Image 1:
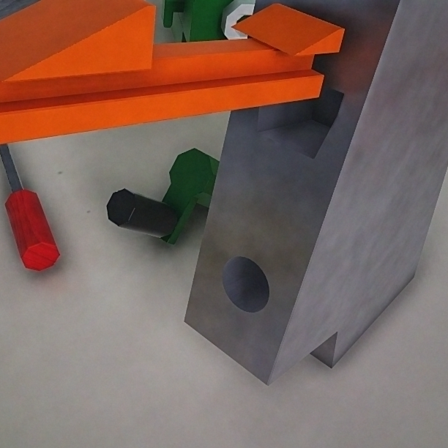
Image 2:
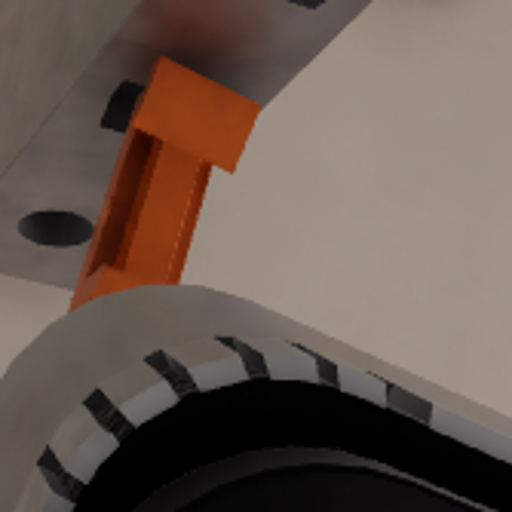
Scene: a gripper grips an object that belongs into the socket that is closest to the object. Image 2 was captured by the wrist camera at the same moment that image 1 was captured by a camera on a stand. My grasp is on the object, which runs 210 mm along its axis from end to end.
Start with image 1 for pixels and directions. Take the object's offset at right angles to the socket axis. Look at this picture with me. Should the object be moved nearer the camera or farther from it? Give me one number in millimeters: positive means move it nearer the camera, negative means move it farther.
-6.4 mm
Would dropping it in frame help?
Yes
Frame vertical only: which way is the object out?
Toward the top
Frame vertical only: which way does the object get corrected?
Toward the bottom
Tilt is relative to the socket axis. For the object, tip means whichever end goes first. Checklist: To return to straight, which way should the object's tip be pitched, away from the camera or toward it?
The tip should be pitched 13° away from the camera.
